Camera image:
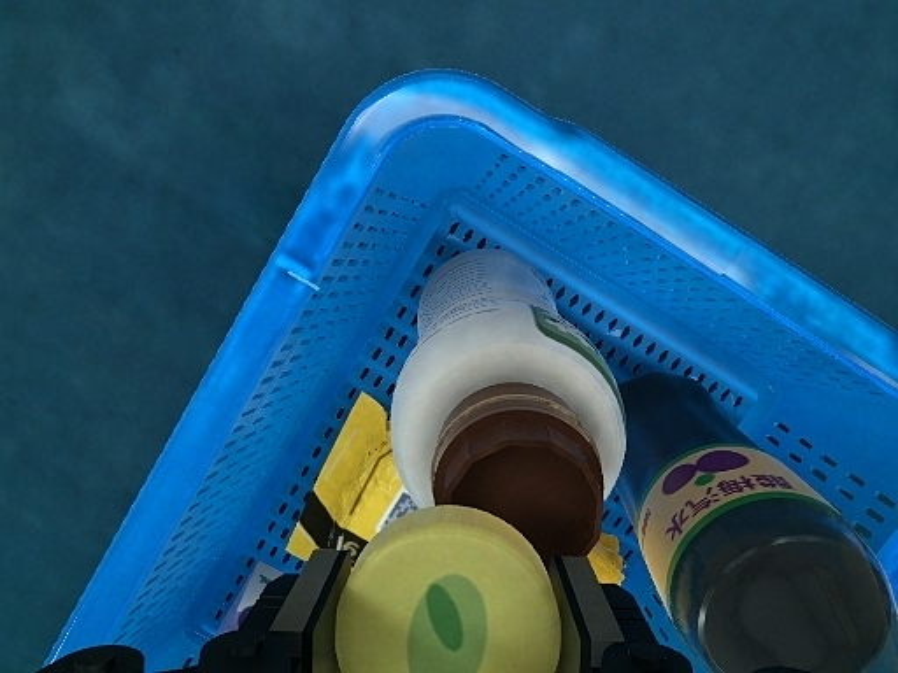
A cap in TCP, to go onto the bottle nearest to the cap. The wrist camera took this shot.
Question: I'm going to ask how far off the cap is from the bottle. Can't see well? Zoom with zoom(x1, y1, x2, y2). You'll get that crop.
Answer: zoom(160, 173, 660, 673)
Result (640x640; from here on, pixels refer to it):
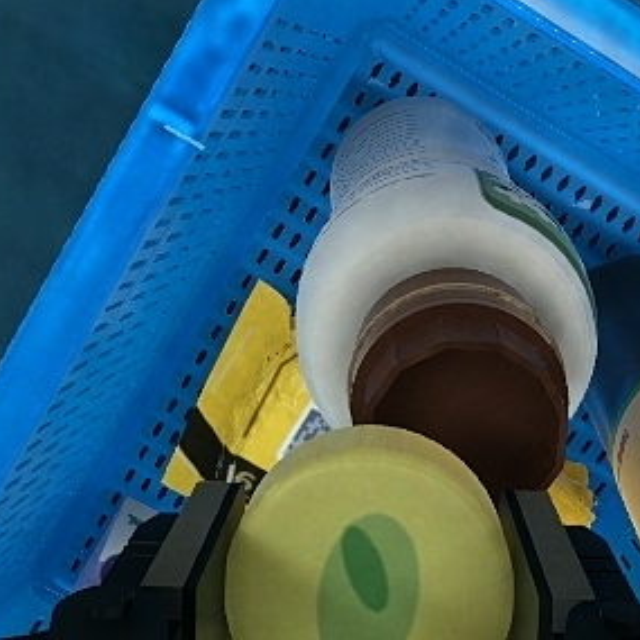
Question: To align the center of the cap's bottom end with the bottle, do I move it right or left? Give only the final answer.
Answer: right
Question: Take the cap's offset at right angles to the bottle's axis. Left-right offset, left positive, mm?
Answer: 16 mm
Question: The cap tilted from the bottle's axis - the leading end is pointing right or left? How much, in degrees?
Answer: 0°
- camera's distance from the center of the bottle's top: 16.7 cm
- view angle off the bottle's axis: 26°
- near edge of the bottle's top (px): [459, 338]
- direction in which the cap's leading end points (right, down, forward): [0.03, -0.03, 1.00]
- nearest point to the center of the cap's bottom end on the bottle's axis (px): [474, 485]
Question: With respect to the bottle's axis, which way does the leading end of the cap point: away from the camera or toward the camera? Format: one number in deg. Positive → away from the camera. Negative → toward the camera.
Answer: 11
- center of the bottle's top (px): [465, 437]
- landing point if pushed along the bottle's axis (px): [372, 499]
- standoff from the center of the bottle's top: 16 mm
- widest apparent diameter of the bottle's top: 207 px
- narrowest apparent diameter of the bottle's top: 189 px
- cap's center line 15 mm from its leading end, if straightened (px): [370, 615]
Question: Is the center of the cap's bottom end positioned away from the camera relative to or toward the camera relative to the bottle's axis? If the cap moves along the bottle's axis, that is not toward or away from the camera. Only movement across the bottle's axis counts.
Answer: away
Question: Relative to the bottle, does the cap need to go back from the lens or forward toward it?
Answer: Forward toward the lens, 10 mm.
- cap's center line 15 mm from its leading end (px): [368, 595]
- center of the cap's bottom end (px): [371, 553]
